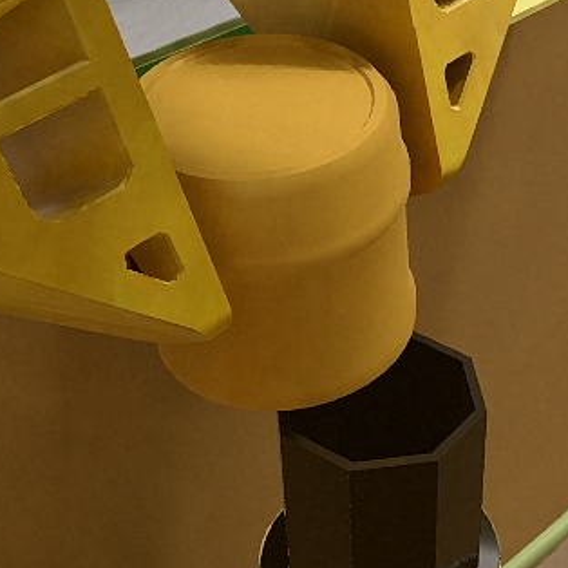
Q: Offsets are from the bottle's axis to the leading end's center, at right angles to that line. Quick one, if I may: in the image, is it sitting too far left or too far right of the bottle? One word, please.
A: left
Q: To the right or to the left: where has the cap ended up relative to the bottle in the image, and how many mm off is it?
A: To the left, 12 mm
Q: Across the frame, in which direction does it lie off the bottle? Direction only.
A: left
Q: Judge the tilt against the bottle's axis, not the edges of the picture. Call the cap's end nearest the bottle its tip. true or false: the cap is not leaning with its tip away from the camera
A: false
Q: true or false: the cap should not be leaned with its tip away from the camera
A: true
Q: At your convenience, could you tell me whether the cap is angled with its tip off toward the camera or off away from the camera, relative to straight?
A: Away
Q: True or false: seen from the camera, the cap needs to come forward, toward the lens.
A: True
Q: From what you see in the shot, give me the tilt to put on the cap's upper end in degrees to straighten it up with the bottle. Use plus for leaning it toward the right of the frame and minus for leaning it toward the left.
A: 3°
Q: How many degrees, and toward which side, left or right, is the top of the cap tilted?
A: 3 degrees, left
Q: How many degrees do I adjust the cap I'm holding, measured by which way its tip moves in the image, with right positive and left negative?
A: -3°
